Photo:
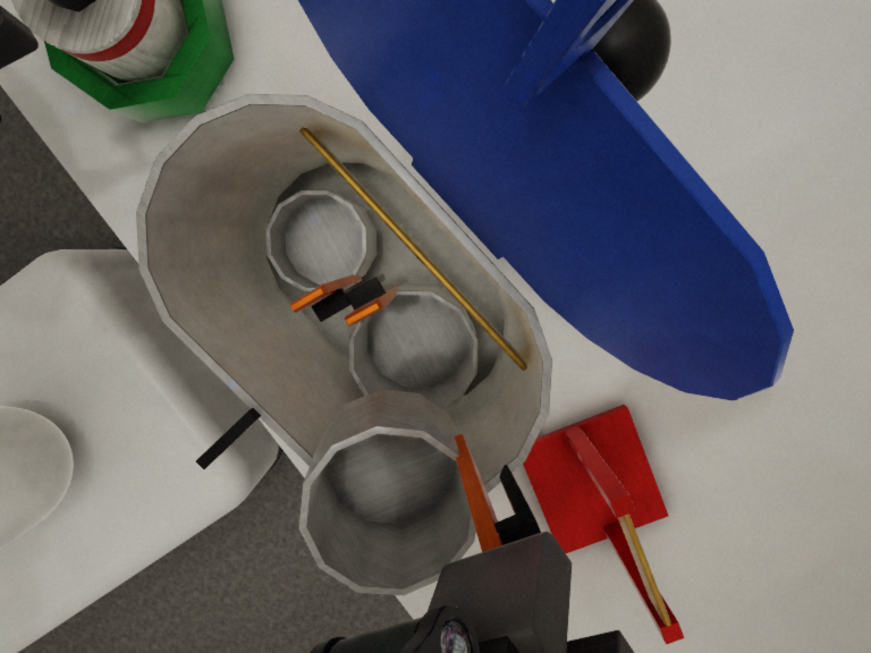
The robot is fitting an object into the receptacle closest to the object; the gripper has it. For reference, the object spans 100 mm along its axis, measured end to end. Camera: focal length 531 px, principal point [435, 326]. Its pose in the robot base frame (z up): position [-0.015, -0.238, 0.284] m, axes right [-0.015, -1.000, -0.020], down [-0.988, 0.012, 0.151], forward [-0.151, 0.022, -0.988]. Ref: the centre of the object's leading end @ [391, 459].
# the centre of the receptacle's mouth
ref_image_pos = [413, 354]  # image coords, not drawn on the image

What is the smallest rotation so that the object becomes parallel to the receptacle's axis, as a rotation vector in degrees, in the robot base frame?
[-5, 0, 0]
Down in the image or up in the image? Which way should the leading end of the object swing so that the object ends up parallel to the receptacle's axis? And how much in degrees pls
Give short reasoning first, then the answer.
Leading end at [391, 459]
50 mm back along its center line: [389, 542]
If it were straight, that would be at [370, 544]
The difference has a component of 1.8 px up in the image
At about 3.98 px/mm, that's 1.8 / 3.98 = 0.5 mm
Its back end leans asin(0.5 / 50) = 1° that way, so its leading end points down in the image
So: 1 degree up
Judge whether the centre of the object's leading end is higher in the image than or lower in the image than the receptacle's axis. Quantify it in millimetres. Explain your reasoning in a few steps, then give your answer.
Leading end at [391, 459], receptacle at [413, 354]
Gap along the axis ≈ 69.9 mm
Pushed straight in, it lands at [407, 398]
Its miss has a component of 43.4 px down in the image
Scale that way ≈ 2.15 px/mm
Offset = 43.4 / 2.15 = 20.2 mm
So: 20.2 mm lower
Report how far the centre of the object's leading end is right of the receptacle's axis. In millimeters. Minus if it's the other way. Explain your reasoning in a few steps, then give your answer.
Leading end at [391, 459], receptacle at [413, 354]
Gap along the axis ≈ 69.9 mm
Pushed straight in, it lands at [407, 398]
Its miss has a component of 6.1 px left
Scale that way ≈ 2.21 px/mm
Offset = 6.1 / 2.21 = 2.8 mm
So: -2.8
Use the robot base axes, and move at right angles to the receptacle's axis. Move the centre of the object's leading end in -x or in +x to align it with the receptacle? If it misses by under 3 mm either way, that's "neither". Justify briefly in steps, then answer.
Move right ≈ 2.8 mm, along [-0.01, -1.00, 0.00]
Move down in the image ≈ -20.2 mm, along [-1.00, 0.01, 0.00]
x: 2.8 × -0.01 + -20.2 × -1.0 = 20.2 mm
So: +x
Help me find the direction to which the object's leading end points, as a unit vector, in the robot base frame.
[-0.01, 0.09, -1.00]
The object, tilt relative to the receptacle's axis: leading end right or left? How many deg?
5 degrees left
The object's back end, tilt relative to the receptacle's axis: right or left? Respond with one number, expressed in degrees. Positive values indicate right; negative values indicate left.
5
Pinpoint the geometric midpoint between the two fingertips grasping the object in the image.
[544, 617]
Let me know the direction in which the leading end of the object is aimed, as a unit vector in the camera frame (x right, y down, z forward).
[-0.07, -0.14, 0.99]
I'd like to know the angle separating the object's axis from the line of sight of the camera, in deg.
22
